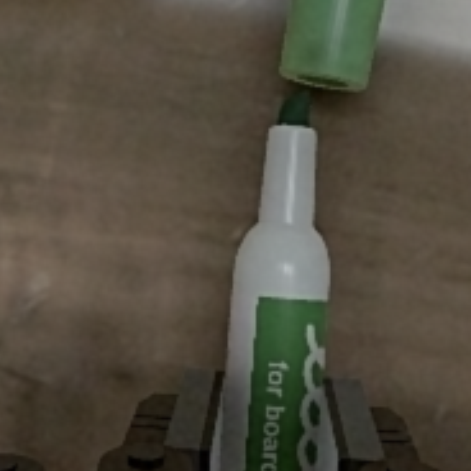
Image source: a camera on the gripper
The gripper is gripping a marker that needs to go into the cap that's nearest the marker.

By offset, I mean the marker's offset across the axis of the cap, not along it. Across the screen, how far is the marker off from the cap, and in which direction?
3 mm to the left
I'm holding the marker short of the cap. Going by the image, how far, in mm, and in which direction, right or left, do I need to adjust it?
3 mm, right
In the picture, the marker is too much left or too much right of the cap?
Too much left
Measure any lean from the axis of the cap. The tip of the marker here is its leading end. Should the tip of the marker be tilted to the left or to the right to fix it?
The tip should be tilted to the right.
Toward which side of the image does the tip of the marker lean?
Left
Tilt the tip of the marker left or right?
Right
